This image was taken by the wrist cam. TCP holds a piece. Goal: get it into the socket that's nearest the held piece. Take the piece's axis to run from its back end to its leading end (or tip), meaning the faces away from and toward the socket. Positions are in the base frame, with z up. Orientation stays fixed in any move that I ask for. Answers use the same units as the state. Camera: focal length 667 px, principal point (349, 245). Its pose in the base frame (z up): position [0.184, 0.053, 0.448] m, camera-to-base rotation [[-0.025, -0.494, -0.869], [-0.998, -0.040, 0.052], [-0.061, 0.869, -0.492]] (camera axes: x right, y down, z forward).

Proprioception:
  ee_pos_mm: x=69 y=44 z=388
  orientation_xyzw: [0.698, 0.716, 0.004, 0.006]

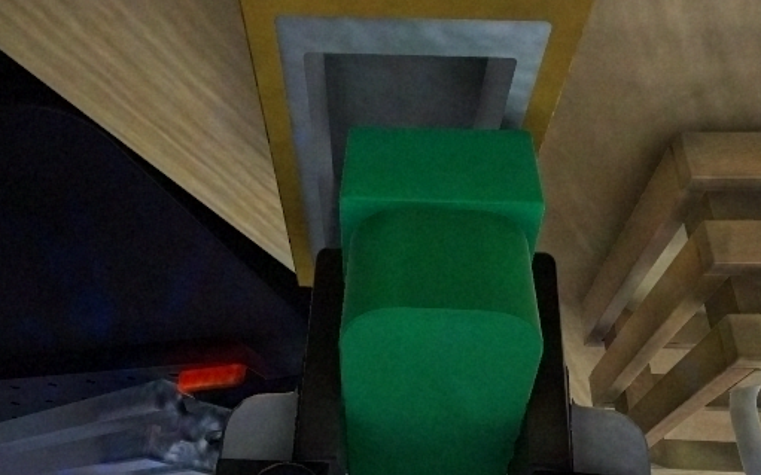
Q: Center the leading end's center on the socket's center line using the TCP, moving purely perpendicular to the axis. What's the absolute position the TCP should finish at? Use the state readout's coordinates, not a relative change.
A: x=81 y=51 z=388
